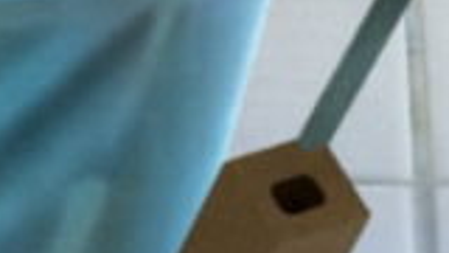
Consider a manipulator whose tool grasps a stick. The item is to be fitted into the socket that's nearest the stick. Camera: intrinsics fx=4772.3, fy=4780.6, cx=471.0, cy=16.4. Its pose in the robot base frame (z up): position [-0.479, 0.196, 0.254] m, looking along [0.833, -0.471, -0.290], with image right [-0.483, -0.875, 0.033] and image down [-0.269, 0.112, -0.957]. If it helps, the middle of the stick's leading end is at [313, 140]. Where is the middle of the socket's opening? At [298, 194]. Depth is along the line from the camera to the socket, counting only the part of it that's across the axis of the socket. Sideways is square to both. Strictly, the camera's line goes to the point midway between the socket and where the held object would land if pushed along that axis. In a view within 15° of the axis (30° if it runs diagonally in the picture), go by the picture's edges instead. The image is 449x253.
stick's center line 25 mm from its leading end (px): [378, 24]
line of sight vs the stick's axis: 40 degrees
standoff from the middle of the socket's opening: 9 mm
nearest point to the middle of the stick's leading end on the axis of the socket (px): [320, 152]
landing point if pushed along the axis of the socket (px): [291, 182]
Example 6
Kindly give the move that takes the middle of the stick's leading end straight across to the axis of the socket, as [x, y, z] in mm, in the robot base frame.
[-1.5, -0.2, -1.2]
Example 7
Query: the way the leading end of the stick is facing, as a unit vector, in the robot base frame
[0.63, 0.01, -0.78]
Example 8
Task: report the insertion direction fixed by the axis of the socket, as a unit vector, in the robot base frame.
[0.61, 0.00, -0.79]
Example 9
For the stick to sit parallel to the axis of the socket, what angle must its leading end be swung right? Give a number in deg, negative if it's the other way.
1
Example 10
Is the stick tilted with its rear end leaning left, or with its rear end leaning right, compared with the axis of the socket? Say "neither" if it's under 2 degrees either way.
neither
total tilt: 1 degree
